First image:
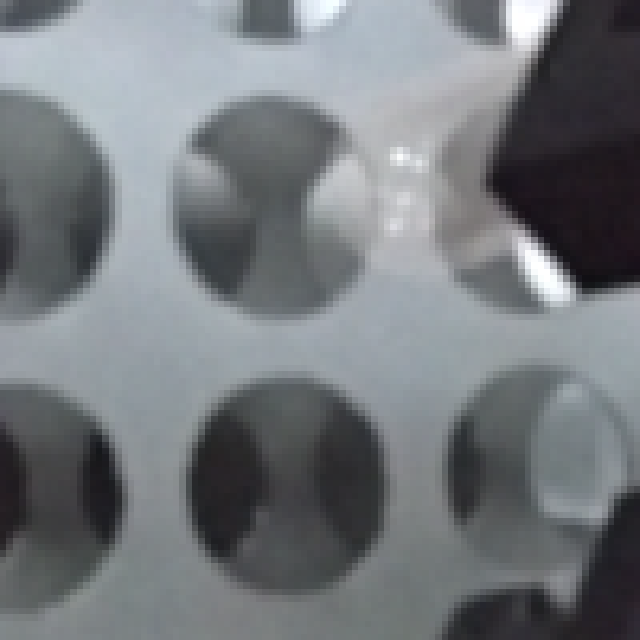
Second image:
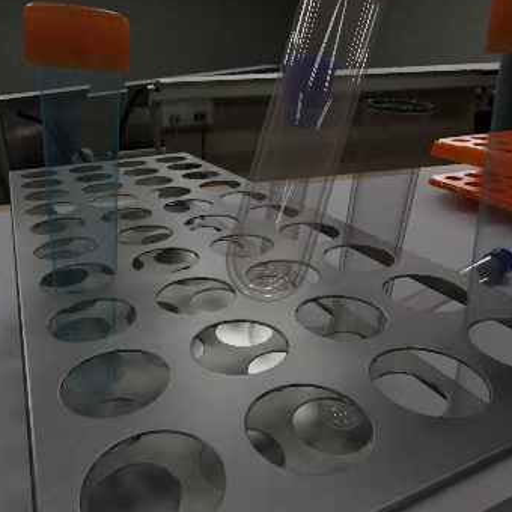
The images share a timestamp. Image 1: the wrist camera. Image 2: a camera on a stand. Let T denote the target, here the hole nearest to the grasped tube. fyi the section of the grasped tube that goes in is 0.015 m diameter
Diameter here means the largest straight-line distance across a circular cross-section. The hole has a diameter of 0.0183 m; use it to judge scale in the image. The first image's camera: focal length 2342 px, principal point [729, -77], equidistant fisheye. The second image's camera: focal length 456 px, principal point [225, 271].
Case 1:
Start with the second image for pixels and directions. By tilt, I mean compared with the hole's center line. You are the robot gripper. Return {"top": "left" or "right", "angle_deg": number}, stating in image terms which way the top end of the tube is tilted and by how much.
{"top": "right", "angle_deg": 17}
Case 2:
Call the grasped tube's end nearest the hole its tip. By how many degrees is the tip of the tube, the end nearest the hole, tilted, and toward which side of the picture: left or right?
17° to the left
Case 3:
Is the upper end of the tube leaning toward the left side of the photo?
No
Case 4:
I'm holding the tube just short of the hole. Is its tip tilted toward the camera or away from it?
Toward the camera.
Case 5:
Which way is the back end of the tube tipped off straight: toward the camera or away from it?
The back end is tipped away from the camera.
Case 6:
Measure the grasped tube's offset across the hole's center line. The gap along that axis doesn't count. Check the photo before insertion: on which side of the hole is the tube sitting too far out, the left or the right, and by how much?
The right, 3 mm
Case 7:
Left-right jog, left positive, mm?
3 mm
